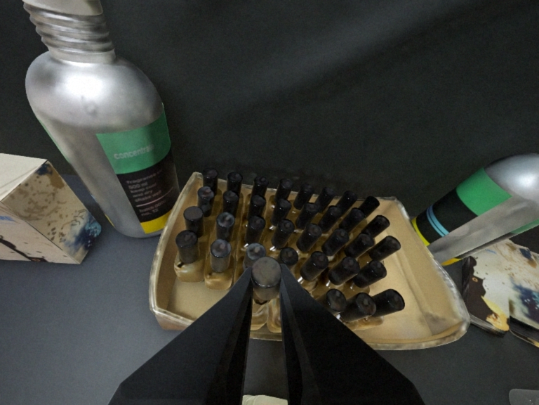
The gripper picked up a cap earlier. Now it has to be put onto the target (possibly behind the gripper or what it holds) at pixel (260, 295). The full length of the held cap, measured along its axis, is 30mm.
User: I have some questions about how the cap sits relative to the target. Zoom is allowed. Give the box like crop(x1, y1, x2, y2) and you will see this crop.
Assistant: crop(220, 240, 320, 340)
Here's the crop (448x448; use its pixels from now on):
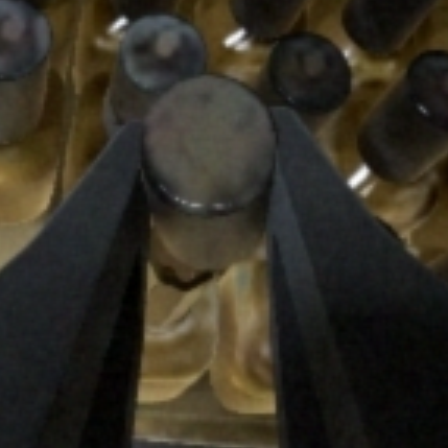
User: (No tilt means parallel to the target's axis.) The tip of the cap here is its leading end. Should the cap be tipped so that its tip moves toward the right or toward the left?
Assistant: Its tip should move toward the left.
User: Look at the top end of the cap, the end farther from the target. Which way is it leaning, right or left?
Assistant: Left
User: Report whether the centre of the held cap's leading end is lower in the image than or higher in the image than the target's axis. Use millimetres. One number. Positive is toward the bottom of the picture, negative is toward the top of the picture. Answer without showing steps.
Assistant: 0.0
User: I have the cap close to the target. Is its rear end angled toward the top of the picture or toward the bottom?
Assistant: Bottom
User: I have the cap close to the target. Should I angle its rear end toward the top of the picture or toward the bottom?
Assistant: Top
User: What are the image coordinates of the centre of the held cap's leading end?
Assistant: (211, 208)
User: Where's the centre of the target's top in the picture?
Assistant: (183, 249)
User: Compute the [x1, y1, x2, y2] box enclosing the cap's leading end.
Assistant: [153, 149, 269, 272]
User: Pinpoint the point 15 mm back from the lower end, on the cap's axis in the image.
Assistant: (209, 177)
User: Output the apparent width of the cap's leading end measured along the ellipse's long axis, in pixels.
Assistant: 123 px
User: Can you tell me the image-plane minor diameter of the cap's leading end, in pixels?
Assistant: 115 px
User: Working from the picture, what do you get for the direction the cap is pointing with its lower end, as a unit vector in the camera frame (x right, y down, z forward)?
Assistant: [0.00, 0.60, 0.80]
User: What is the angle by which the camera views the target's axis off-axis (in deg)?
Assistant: 18°
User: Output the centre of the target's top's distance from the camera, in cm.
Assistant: 14.8 cm
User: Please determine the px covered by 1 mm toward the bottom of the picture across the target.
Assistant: 7.0
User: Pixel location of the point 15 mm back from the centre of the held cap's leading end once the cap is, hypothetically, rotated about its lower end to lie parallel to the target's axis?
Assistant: (236, 170)
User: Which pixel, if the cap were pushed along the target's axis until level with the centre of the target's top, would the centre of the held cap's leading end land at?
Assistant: (184, 249)
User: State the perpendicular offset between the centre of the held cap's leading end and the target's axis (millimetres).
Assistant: 0.1 mm
